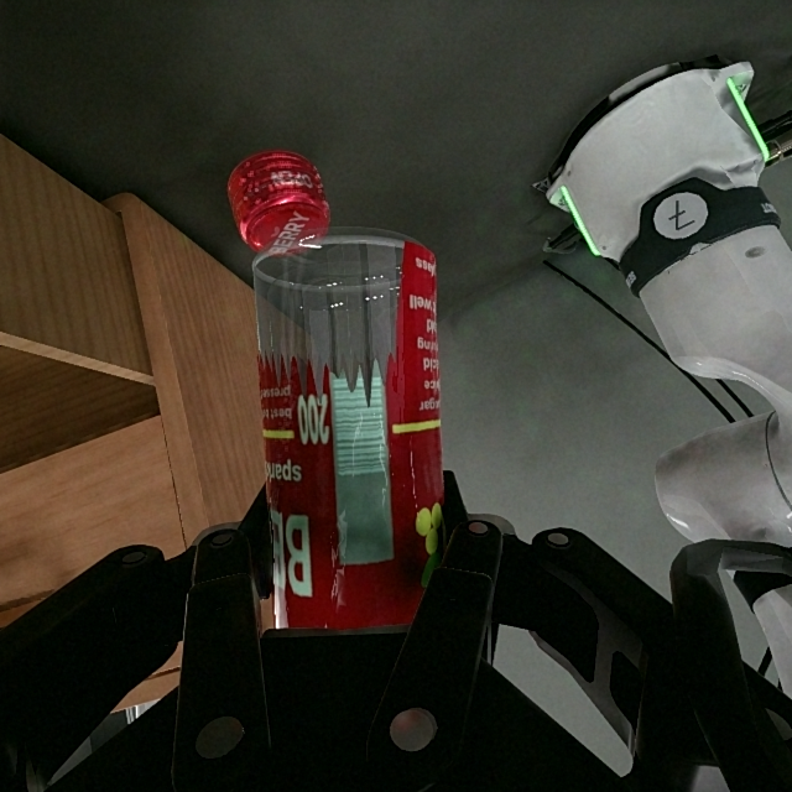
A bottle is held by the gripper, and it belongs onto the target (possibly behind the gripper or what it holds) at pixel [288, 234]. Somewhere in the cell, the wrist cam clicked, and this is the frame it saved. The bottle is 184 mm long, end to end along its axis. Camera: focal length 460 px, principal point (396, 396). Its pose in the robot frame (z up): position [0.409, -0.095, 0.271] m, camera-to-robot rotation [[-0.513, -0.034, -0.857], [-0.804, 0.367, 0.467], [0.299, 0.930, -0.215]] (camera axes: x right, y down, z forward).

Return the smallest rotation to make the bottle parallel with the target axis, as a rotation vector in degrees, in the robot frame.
[19, 3, 0]

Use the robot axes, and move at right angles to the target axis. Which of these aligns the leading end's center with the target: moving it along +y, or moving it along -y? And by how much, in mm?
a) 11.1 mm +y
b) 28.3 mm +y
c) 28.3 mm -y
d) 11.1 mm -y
a

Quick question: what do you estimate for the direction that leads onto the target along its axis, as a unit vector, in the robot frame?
[0.00, 0.00, -1.00]

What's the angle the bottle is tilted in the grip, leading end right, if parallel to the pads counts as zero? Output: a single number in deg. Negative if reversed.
-1

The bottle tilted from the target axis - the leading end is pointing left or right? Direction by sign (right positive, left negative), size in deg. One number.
+14

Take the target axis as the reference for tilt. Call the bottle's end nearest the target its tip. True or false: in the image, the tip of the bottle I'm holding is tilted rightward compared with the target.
True

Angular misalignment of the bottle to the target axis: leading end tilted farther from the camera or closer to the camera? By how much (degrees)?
closer, 13°

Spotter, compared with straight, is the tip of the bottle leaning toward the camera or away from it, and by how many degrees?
Toward the camera, 13°

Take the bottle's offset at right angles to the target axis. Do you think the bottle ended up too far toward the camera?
No
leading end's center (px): (344, 253)
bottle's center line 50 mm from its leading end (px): (352, 419)
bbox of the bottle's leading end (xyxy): [258, 222, 427, 275]
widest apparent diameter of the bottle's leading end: 169 px
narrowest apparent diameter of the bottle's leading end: 53 px
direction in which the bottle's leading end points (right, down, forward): [-0.05, -1.00, 0.00]
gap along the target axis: 10.1 mm
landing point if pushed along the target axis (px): (335, 225)
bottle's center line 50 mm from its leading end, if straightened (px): (393, 409)
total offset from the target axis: 14.4 mm
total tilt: 19°
